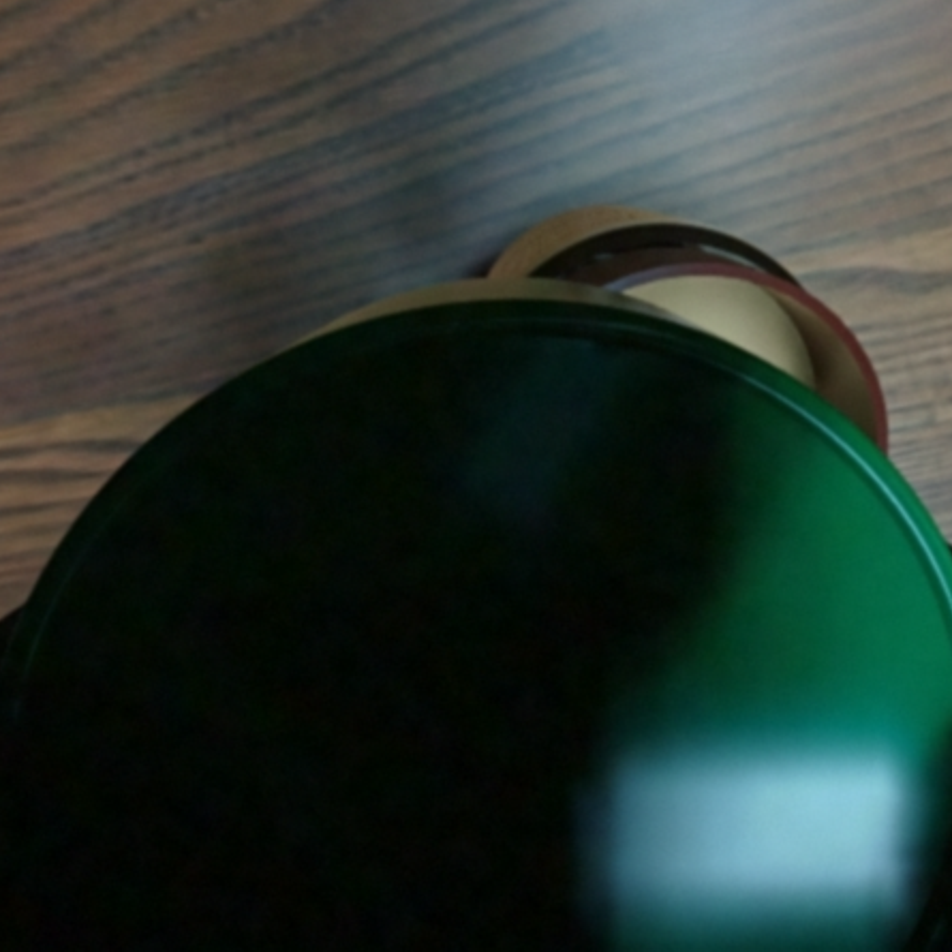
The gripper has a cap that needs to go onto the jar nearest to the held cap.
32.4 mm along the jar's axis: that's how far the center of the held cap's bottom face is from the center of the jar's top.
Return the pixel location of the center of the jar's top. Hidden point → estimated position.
(689, 470)
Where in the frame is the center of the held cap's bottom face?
(514, 630)
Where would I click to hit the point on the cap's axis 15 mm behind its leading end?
(518, 743)
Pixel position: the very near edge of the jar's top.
(628, 273)
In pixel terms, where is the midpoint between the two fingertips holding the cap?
(512, 510)
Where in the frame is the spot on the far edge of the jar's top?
(742, 638)
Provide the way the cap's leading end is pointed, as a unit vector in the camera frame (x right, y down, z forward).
[-0.09, -0.12, 0.99]
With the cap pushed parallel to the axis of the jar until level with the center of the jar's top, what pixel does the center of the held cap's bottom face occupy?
(506, 478)
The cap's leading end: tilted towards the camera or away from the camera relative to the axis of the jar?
away
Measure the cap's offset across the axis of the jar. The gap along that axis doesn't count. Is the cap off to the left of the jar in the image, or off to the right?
It's off to the left.
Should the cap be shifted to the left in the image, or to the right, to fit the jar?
It should be shifted to the right.
